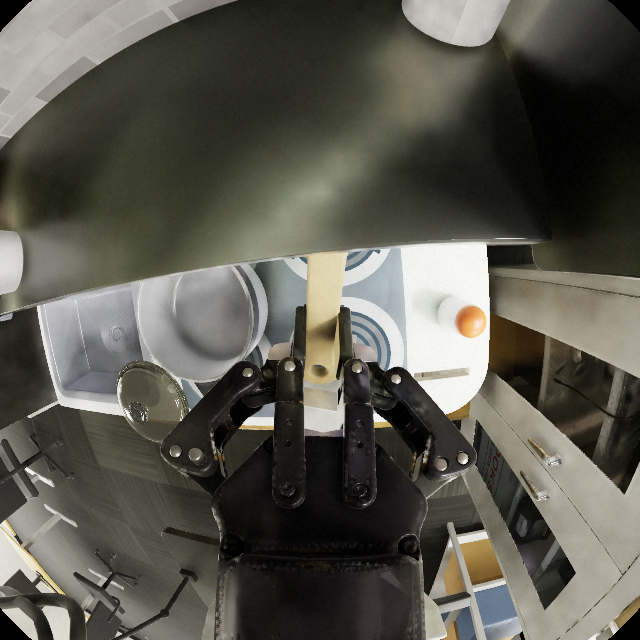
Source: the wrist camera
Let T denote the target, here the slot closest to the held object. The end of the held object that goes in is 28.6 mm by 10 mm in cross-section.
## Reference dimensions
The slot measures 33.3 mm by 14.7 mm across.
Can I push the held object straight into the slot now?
No. Roll the held object 3.5 degrees clockwise, as seen from its rear end. Then push it straight in.

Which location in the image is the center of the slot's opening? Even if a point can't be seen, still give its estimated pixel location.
(317, 380)

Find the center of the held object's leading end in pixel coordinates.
(317, 379)

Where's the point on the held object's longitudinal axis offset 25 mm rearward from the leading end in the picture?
(319, 355)

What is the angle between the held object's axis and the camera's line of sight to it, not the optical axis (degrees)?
39.6

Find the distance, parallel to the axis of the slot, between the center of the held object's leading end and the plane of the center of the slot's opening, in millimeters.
0 mm

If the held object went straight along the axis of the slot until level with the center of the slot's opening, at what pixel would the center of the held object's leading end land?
(317, 380)

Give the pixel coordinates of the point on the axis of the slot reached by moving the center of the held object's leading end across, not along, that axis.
(317, 380)

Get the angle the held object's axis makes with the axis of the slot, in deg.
1.2
